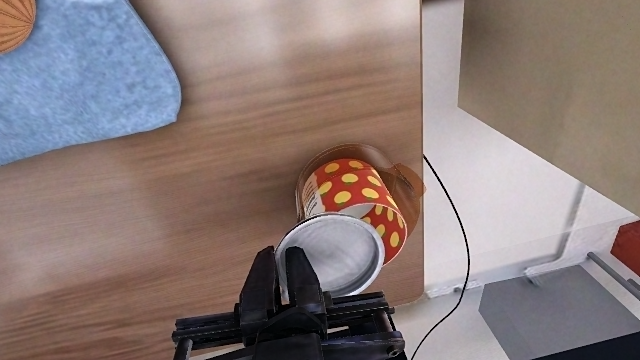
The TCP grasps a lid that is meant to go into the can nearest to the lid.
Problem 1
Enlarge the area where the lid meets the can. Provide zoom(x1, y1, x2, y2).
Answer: zoom(170, 70, 460, 360)
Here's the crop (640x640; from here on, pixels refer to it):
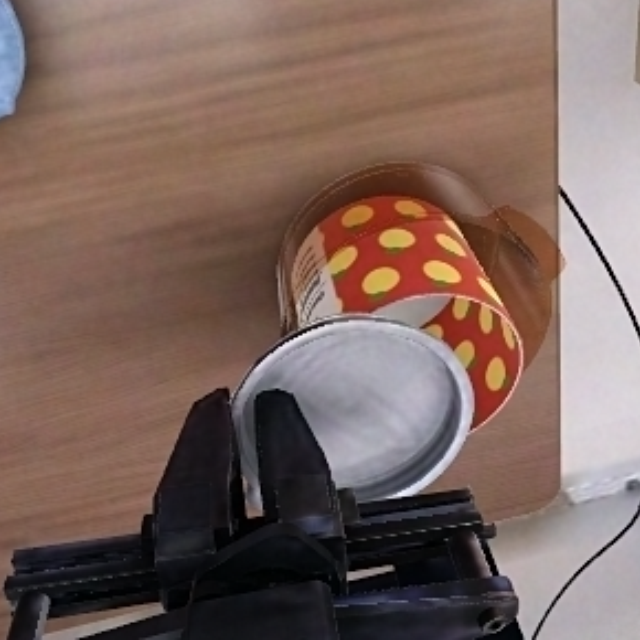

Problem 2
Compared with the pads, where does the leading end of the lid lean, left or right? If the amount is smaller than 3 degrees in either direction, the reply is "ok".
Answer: ok

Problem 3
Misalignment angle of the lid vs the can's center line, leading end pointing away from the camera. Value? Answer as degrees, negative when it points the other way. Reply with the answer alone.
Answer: 5

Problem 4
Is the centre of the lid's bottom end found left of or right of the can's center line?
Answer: left
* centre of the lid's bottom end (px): [347, 401]
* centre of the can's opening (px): [419, 379]
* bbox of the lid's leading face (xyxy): [240, 311, 451, 480]
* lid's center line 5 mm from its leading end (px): [350, 414]
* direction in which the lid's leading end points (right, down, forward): [-0.15, -0.46, 0.87]
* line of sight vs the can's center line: 46 degrees
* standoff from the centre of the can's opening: 5 mm
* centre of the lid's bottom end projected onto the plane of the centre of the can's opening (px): [344, 388]
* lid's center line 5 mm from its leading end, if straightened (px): [350, 415]
